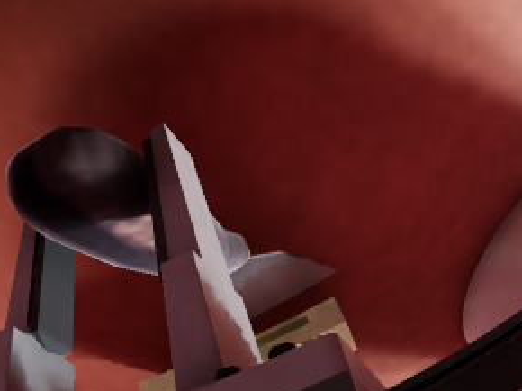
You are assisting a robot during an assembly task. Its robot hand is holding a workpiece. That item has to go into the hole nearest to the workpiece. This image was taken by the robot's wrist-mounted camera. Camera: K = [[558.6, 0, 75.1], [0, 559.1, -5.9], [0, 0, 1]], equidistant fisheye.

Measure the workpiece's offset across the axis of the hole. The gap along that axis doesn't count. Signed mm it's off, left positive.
-23.3 mm
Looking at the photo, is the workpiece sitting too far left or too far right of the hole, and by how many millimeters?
Too far right, 23.3 mm
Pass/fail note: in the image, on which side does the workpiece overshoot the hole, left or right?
Right
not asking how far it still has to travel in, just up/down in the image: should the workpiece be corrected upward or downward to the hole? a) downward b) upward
a
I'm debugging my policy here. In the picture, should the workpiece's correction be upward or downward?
Downward
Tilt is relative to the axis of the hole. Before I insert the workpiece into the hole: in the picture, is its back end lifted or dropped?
Dropped
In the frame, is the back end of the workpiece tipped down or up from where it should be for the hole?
down
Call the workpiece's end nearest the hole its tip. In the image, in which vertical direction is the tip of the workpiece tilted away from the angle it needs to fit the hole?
Up
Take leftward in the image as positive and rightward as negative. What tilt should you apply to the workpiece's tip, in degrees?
8°
